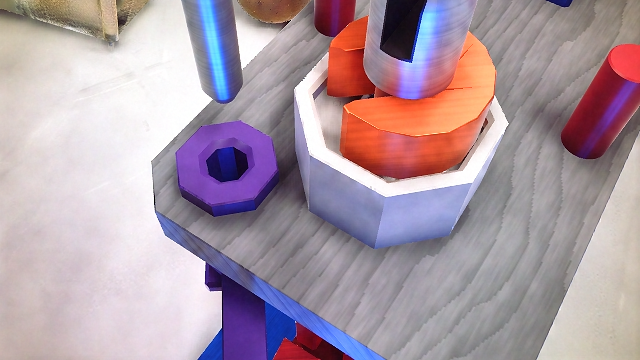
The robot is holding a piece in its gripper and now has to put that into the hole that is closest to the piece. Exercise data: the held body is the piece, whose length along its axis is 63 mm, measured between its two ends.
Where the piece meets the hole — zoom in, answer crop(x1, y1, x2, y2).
crop(40, 0, 360, 320)
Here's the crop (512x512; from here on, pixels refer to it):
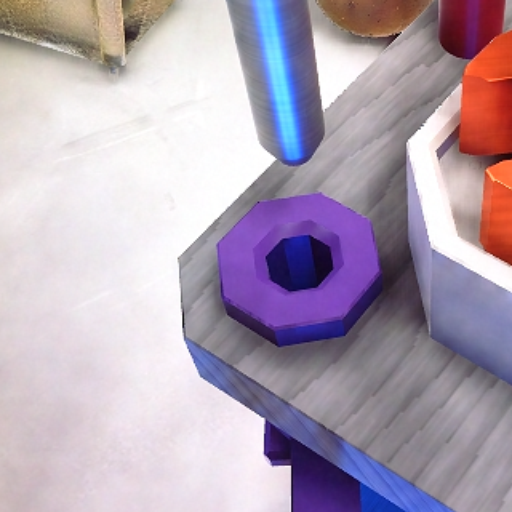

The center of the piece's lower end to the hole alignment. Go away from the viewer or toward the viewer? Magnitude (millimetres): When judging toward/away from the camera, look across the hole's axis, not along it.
4 mm toward

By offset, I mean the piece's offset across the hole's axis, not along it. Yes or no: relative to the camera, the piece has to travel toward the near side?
Yes

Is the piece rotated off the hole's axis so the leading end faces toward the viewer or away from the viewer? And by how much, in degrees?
1° away

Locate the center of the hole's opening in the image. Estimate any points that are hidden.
(298, 256)

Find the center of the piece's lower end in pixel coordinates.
(294, 152)

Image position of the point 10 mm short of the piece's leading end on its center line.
(282, 86)

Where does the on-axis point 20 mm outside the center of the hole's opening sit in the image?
(274, 138)

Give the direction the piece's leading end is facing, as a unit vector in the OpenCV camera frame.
[-0.02, 0.52, 0.85]

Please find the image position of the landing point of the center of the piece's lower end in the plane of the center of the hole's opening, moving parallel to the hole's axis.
(307, 223)

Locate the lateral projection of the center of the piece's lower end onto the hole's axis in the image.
(284, 187)

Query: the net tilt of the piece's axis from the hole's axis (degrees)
1
